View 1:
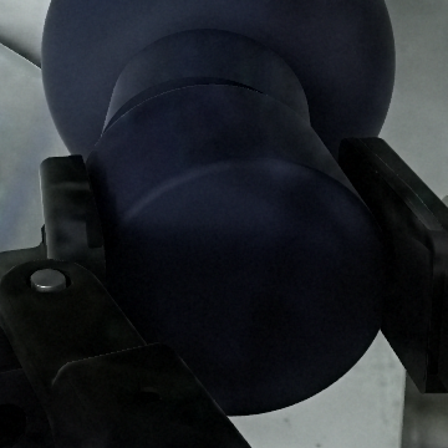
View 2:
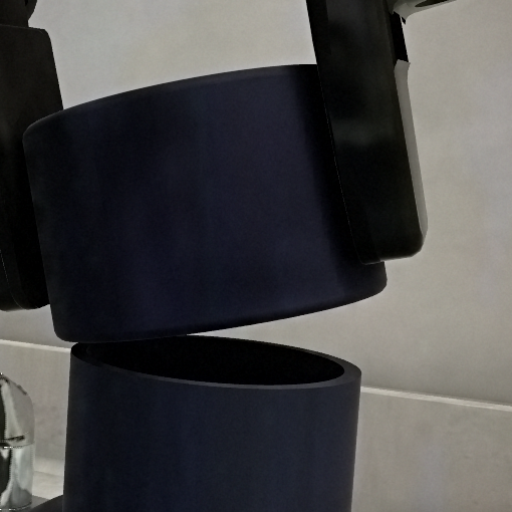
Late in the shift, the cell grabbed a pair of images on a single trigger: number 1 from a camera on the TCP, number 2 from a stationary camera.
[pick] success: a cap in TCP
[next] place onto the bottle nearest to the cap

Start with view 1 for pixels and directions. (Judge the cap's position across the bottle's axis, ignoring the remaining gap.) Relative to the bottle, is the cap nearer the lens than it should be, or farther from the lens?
Farther

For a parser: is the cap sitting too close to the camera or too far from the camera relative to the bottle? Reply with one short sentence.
It is too far from the camera.

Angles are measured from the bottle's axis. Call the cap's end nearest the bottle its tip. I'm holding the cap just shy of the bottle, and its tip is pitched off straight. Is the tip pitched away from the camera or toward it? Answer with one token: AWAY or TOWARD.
AWAY

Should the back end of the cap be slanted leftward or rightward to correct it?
It should be slanted leftward.

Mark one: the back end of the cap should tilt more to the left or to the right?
left

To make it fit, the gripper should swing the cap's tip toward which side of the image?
Right
